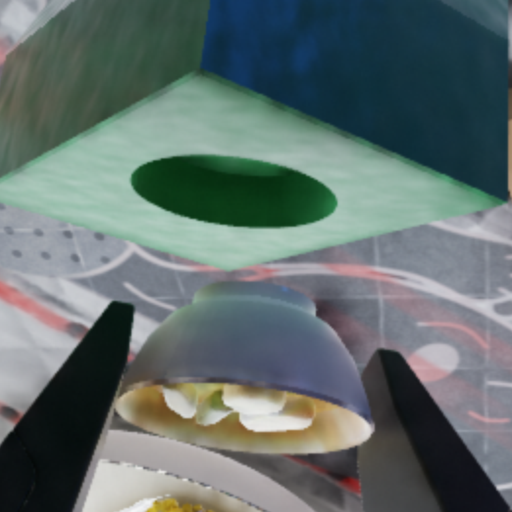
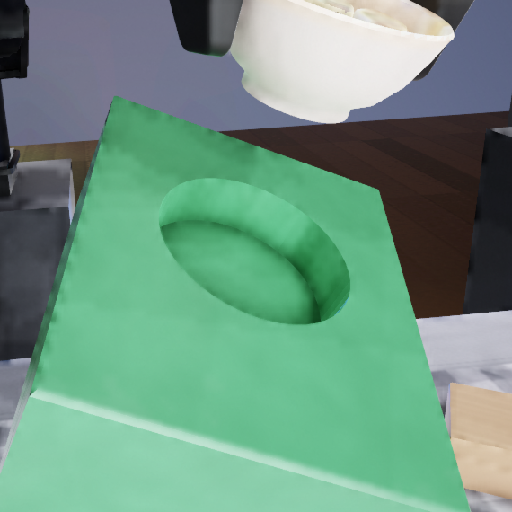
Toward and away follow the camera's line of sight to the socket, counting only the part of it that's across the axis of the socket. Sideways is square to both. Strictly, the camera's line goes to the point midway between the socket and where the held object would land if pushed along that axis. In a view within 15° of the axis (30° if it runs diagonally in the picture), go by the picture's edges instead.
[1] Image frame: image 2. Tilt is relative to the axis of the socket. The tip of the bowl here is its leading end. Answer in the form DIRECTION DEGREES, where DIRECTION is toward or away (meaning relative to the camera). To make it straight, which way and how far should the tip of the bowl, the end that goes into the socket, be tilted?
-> away 5

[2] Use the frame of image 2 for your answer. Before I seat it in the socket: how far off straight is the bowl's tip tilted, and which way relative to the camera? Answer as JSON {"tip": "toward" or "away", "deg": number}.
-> {"tip": "toward", "deg": 5}

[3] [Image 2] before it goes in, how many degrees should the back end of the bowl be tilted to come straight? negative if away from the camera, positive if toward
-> +5°

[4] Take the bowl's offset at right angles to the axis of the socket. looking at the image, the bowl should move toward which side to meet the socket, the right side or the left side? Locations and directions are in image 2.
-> the right side

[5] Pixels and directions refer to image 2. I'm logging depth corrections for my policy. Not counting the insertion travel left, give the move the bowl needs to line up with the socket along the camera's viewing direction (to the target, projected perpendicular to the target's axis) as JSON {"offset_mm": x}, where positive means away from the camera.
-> {"offset_mm": -14}

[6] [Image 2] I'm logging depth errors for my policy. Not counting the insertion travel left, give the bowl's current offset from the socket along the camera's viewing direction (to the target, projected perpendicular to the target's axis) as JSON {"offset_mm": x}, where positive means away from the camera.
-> {"offset_mm": 14}

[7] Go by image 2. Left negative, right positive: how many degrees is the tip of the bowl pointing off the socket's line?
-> 7°

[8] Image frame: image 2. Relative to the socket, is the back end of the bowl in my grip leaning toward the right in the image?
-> No

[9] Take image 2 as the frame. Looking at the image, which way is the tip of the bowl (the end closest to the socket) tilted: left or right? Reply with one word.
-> right
